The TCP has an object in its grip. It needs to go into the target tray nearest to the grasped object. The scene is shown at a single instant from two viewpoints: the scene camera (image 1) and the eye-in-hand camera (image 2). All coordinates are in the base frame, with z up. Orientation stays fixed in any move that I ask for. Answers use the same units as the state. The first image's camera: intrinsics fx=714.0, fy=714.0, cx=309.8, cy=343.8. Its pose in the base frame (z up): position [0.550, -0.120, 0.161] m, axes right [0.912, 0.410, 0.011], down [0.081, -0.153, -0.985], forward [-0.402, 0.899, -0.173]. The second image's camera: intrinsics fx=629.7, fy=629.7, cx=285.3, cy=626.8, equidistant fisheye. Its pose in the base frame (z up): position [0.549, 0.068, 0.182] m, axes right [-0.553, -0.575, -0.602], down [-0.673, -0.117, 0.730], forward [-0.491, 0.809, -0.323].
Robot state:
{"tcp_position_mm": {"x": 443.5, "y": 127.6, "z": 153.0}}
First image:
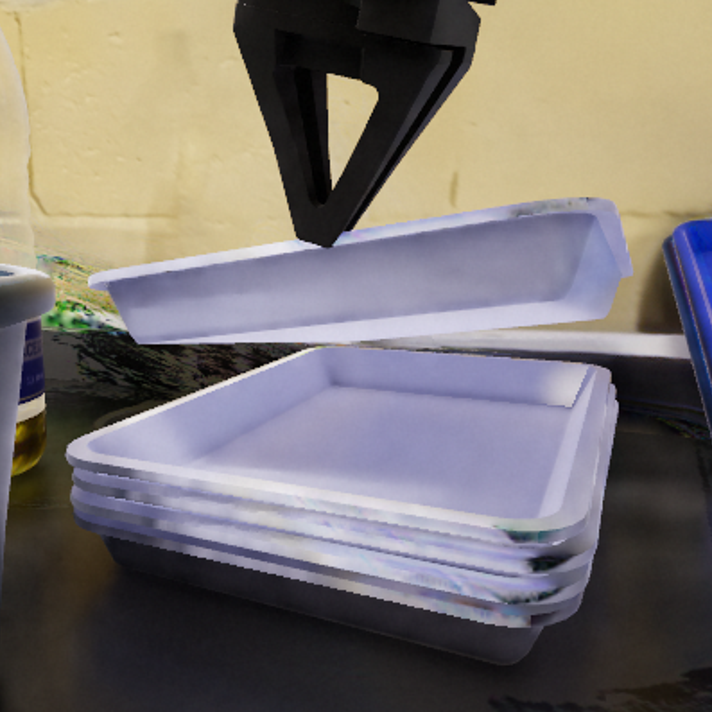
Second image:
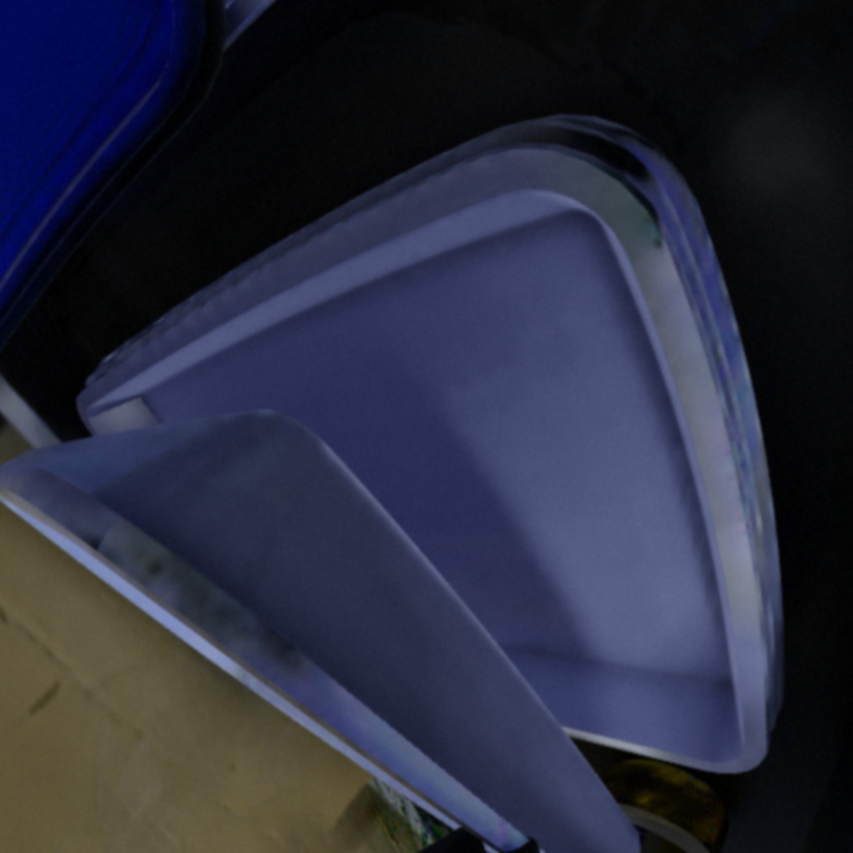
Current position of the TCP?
{"x": 443.5, "y": 127.6, "z": 153.0}

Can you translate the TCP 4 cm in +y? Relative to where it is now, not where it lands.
{"x": 0.0, "y": 40.0, "z": 0.0}
